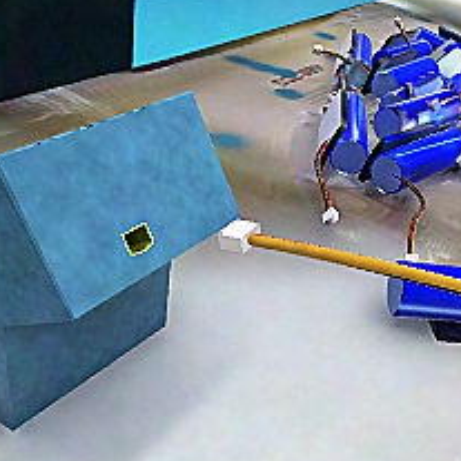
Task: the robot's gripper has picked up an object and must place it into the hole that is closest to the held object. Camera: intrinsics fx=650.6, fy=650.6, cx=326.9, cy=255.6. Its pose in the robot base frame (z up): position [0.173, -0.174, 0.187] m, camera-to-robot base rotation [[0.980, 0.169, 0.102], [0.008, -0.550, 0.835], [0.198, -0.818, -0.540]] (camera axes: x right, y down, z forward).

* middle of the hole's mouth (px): (138, 240)
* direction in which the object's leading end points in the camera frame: [-0.85, -0.09, 0.52]
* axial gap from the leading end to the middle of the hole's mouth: 34.4 mm
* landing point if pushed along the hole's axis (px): (110, 255)
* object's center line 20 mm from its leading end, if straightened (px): (317, 219)
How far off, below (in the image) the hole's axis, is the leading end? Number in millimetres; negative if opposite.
2.2
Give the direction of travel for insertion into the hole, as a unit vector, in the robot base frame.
[-0.71, 0.43, -0.56]
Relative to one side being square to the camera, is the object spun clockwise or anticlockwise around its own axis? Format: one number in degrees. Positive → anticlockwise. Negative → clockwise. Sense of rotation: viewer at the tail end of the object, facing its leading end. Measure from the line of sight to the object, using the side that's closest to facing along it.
31
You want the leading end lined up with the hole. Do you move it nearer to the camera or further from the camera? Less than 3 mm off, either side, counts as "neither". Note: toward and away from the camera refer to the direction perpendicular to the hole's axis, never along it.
further
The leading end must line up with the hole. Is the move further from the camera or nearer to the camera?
further
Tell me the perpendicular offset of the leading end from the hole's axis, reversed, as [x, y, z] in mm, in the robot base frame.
[4.0, 7.1, 0.3]
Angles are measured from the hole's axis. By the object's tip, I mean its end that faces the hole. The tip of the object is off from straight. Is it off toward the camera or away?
toward
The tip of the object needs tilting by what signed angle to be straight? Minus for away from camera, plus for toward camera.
-3°
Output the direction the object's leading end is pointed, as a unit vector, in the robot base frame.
[-0.80, 0.48, -0.37]
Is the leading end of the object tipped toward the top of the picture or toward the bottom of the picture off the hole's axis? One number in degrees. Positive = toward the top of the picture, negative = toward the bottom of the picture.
12
